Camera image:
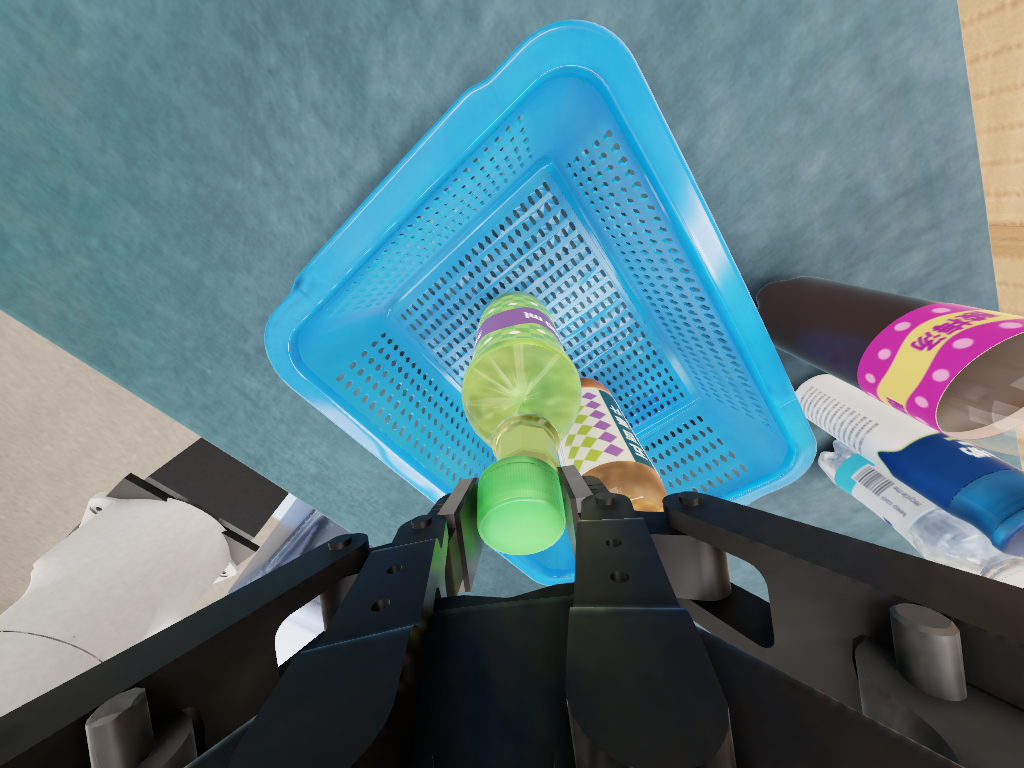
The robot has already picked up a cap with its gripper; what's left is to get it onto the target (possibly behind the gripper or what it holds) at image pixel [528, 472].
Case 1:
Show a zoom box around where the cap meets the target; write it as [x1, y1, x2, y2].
[430, 400, 580, 550]
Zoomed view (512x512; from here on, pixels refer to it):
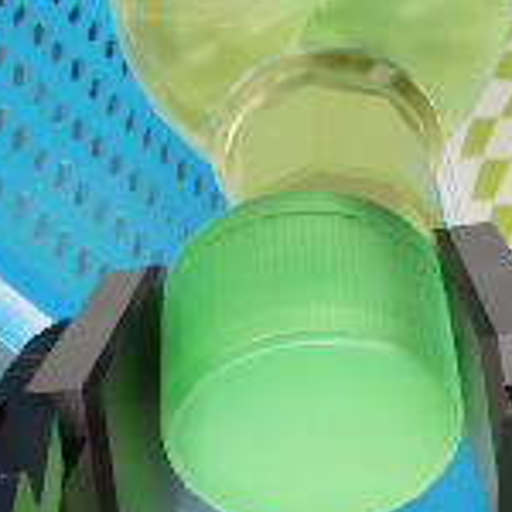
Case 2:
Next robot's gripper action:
Shift the cap 3.8 mm right. Then slide it straight on.
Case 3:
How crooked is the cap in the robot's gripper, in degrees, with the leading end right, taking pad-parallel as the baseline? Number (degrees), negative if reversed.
0
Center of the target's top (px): x=334, y=247
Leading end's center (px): x=304, y=296
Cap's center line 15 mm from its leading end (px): x=311, y=410
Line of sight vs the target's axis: 42°
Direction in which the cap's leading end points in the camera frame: [-0.03, -0.47, 0.88]
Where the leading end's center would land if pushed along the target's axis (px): x=302, y=254
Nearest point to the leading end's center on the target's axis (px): x=338, y=289
